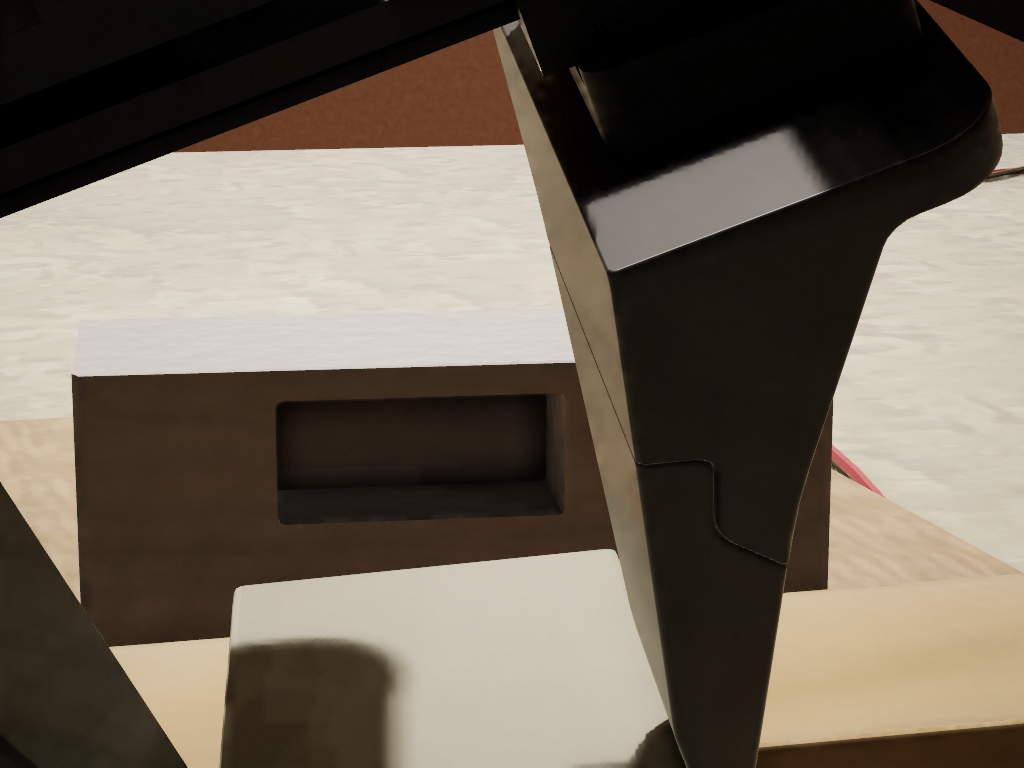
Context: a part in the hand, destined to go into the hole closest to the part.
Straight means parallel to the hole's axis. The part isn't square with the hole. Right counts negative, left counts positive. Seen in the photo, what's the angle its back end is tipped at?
4°
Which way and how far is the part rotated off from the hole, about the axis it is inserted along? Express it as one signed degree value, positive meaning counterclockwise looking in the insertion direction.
+5°
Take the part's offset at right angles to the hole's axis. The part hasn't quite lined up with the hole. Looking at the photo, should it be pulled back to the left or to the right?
It should be pulled back to the right.
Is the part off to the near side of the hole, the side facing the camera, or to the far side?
near
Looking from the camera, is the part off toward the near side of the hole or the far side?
Near side
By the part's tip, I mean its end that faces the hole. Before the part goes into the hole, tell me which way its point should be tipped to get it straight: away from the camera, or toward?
Away
